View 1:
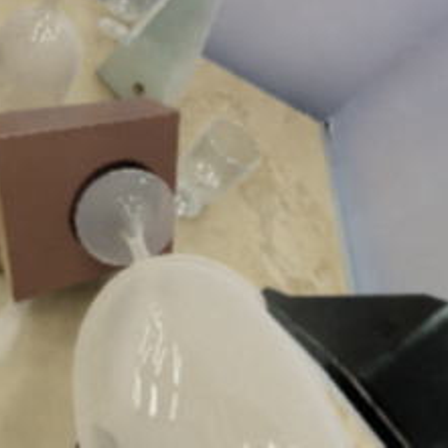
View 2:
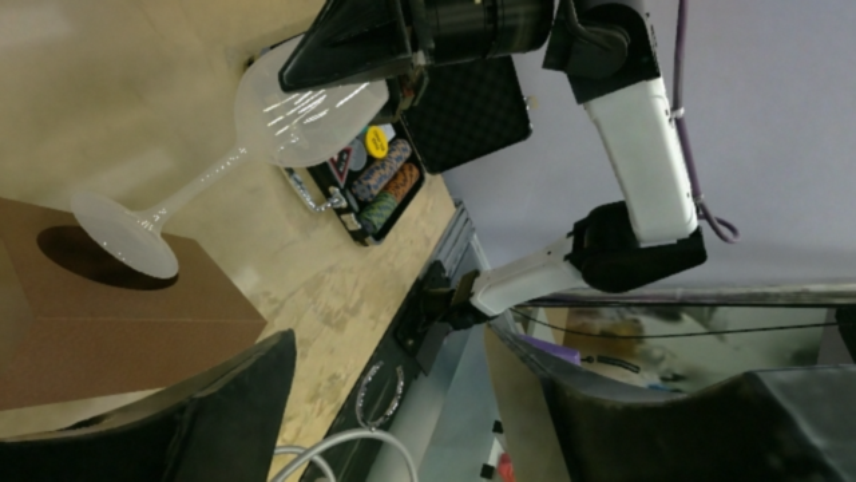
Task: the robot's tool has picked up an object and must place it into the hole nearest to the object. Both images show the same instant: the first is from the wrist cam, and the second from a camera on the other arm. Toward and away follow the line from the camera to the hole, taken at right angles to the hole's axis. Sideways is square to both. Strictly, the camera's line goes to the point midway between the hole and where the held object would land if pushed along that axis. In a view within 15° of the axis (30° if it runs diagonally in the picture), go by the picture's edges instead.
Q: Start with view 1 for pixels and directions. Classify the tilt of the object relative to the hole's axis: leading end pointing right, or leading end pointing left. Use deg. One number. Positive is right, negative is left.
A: 9
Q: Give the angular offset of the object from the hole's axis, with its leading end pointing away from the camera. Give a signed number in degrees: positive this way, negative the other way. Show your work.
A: Leading end at (127, 217)
50 mm back along its center line: (139, 250)
If it were straight, that would be at (164, 256)
The difference has a component of 18.4 px towards the camera
At about 1.21 px/mm, that's 18.4 / 1.21 = 15.2 mm
Its tail end leans asin(15.2 / 50) = 18° that way, so its leading end points away from the camera
Answer: 18
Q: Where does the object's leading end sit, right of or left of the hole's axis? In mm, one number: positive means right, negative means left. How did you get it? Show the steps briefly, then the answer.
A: Leading end at (127, 217), hole at (117, 208)
Gap along the axis ≈ 15.2 mm
Pushed straight in, it lands at (117, 208)
Its miss has a component of 0.1 px right
Scale that way ≈ 1.36 px/mm
Offset = 0.1 / 1.36 = 0.1 mm
Answer: 0.1
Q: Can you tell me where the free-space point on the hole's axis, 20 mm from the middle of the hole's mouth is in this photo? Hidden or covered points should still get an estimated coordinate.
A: (130, 220)
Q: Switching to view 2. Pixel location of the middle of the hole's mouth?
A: (115, 257)
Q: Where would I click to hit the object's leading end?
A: (127, 237)
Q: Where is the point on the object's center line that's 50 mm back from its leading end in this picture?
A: (192, 189)
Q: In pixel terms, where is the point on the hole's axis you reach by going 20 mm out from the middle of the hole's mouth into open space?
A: (131, 231)
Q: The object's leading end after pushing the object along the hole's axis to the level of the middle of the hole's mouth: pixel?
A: (115, 257)
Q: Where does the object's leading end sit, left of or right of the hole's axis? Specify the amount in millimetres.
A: 0.0 mm
